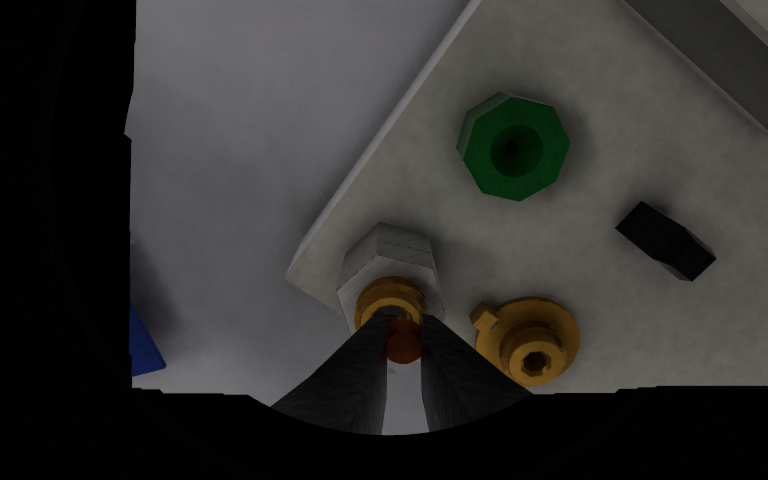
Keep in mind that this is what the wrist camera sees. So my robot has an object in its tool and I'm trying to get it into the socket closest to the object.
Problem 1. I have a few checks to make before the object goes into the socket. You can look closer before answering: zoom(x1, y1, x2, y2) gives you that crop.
zoom(330, 260, 460, 390)
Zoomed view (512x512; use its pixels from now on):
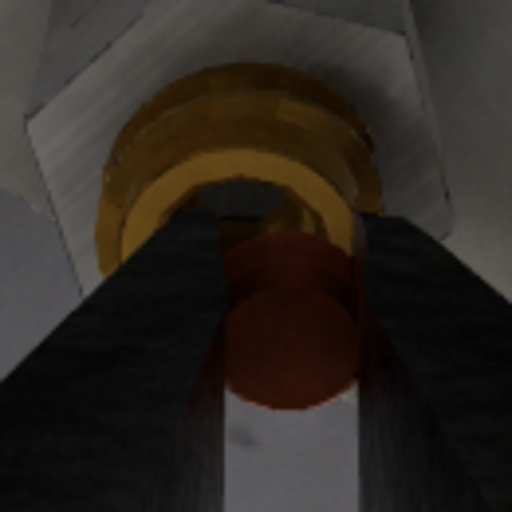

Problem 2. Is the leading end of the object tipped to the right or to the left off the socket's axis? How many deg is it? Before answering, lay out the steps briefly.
Leading end at [286, 295]
10 mm back along its center line: [290, 374]
If it were straight, that would be at [289, 376]
The difference has a component of 1.4 px to the right
At about 14.84 px/mm, that's 1.4 / 14.84 = 0.1 mm
Its back end leans asin(0.1 / 10) = 1° that way, so its leading end points to the left
So: Left, 1°

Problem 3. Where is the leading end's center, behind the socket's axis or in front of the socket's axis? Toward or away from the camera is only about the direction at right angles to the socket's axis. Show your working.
Leading end at [286, 295], socket at [241, 257]
Gap along the axis ≈ 14.5 mm
Pushed straight in, it lands at [283, 194]
Its miss has a component of 62.1 px toward the viewer
Scale that way ≈ 10.89 px/mm
Offset = 62.1 / 10.89 = 5.7 mm
So: In front

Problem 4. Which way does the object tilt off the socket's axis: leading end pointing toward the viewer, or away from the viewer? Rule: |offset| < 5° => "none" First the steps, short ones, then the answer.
If it were straight, the object would be seen about 33° from end-on
It's seen about 32° from end-on
Its back end leans 33 - 32 = 1° toward the viewer, so its leading end points away from the viewer
So: none

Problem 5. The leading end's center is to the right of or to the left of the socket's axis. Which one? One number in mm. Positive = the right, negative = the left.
+3.5

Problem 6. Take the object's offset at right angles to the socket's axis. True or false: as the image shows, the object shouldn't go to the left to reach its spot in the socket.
False

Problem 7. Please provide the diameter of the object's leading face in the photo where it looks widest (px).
166 px

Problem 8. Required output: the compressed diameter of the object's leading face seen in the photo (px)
143 px

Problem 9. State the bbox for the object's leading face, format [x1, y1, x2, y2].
[204, 222, 369, 365]

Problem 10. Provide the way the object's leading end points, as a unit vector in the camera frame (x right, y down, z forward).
[0.01, -0.35, 0.94]
